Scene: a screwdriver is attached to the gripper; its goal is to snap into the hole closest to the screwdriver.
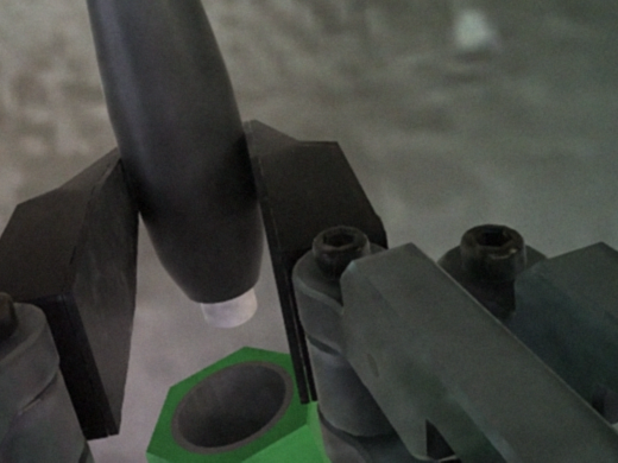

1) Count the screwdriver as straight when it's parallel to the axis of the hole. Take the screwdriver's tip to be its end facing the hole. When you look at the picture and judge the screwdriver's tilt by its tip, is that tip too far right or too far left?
The tip is too far left.
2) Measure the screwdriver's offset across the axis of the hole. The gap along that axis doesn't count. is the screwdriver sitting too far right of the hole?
yes
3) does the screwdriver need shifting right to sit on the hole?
no
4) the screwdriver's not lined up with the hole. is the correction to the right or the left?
to the left
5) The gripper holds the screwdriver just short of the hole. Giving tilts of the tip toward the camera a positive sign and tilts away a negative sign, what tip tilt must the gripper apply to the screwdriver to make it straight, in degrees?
+7°
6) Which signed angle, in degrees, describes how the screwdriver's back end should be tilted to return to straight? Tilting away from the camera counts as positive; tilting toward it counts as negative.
+7°
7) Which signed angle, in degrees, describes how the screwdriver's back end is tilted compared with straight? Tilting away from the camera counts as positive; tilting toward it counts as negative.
-7°
